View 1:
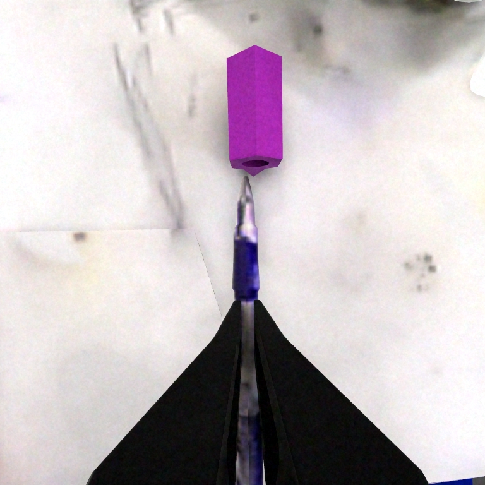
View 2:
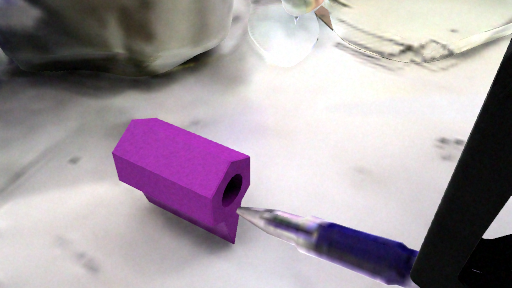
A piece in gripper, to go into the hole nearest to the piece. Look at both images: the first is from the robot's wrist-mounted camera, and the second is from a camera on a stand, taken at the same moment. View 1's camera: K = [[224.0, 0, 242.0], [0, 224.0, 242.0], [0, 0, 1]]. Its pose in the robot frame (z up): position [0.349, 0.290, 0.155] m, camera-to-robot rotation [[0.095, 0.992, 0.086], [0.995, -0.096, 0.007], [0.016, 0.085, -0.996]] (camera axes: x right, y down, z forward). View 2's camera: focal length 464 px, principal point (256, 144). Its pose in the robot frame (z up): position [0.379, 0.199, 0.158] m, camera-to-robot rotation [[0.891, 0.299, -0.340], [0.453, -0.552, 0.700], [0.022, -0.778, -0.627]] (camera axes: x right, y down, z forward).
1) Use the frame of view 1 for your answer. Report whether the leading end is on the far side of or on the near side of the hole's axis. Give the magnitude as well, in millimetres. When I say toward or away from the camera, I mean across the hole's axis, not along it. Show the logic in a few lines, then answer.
View 1: leading end at (245, 177), hole at (255, 163)
View 2: leading end at (238, 210), hole at (232, 191)
Let g be the gap along the axis, d the offset away from view 1's camera, and s the offset to the right in view 1
s ≈ -5.1 mm
In view 1 it looks 6.0 mm out along the axis: 0.97 g + 0.25 d + 0.01 s = 6.0
In view 2 it looks 5.1 mm across the axis (down is positive): 0.6 d - 0.8 s = 5.1
Solving: g = 5.8 mm, d = 1.7 mm
=> 1.7 mm to the far side

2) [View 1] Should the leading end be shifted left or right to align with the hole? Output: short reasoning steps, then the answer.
Leading end at (245, 177), hole at (255, 163)
Gap along the axis ≈ 5.8 mm
Pushed straight in, it lands at (245, 165)
Its miss has a component of 10.3 px left
Scale that way ≈ 2.02 px/mm
Offset = 10.3 / 2.02 = 5.1 mm
=> right

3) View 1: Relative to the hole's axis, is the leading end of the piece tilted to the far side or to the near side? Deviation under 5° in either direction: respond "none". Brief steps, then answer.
If it were straight, the piece would be seen about 79° from end-on
It's seen about 69° from end-on
Its tail end leans 79 - 69 = 10° to the near side, so its leading end points to the far side
=> far side
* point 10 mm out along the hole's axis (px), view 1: (255, 184)
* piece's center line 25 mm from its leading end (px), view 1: (245, 226)
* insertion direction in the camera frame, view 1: [-0.02, -1.00, -0.09]
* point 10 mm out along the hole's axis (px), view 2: (256, 201)
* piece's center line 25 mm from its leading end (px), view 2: (303, 232)
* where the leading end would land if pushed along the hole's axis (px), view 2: (224, 203)
